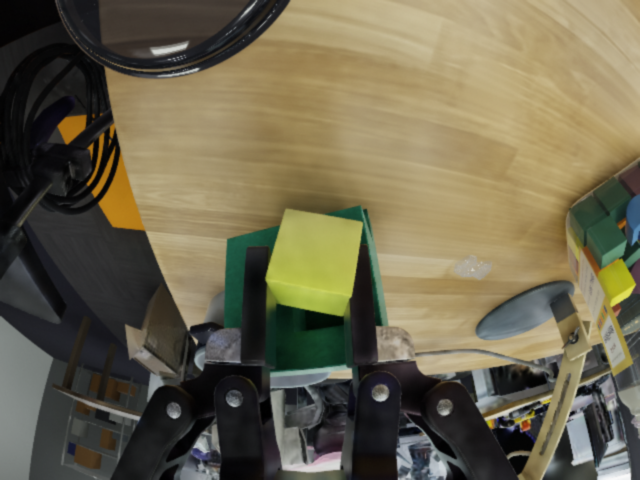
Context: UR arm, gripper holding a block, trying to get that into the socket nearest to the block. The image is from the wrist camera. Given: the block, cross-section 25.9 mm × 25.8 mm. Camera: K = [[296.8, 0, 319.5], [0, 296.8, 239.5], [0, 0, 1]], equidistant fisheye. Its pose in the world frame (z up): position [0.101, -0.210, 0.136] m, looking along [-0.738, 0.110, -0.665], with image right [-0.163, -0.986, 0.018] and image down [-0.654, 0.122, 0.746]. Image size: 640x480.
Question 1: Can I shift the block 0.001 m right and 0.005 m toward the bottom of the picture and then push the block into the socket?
No. Swing the block's tail end 18 degrees left, pivoting on its leading end. Roll it 17 degrees counterclockwise, as seen from its tail end. Then make that move, and push it straight in.
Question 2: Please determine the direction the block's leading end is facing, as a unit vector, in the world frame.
[-0.95, 0.17, -0.24]
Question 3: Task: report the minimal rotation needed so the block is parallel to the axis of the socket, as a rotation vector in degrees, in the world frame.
[-4, 0, 17]
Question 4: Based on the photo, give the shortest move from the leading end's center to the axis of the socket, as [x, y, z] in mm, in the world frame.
[-1.1, -0.3, 4.5]
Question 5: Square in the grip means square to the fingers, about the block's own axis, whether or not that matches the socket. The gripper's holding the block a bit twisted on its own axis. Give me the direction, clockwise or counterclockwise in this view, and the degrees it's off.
Clockwise, 12°
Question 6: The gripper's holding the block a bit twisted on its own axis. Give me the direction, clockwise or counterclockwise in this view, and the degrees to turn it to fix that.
Counterclockwise, 12°
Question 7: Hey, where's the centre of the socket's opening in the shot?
[322, 295]
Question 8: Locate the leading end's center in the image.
[315, 278]
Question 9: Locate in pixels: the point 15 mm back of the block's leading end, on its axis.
[316, 263]
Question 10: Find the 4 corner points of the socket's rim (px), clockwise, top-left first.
[290, 271], [350, 258], [360, 322], [293, 332]
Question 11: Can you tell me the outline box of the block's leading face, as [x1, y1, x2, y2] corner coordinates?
[275, 243, 353, 317]
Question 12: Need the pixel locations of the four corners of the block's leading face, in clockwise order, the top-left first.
[290, 243], [353, 255], [343, 317], [275, 303]
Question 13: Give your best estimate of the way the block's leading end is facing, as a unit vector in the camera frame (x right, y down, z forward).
[-0.02, 0.46, 0.89]
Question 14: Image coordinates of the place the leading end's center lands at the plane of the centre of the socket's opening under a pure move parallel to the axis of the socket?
[321, 284]
